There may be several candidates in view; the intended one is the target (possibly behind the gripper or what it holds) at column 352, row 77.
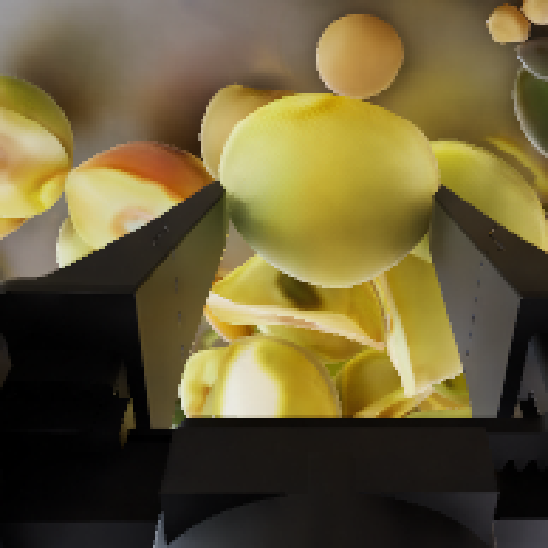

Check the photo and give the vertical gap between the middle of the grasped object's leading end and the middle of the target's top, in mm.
41.7
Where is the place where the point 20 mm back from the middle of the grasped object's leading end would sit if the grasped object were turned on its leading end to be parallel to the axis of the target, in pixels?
(312,229)
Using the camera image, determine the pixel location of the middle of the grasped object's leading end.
(328,177)
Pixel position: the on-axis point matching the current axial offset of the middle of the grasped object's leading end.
(326,160)
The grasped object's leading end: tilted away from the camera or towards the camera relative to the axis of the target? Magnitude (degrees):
10 degrees away
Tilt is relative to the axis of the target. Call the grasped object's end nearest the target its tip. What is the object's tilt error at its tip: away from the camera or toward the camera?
The tip is off by 10° away from the camera.
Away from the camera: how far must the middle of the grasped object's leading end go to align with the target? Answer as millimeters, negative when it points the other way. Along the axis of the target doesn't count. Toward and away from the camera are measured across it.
-6.5
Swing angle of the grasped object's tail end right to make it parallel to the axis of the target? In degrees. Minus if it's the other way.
-10
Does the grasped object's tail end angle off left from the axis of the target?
No
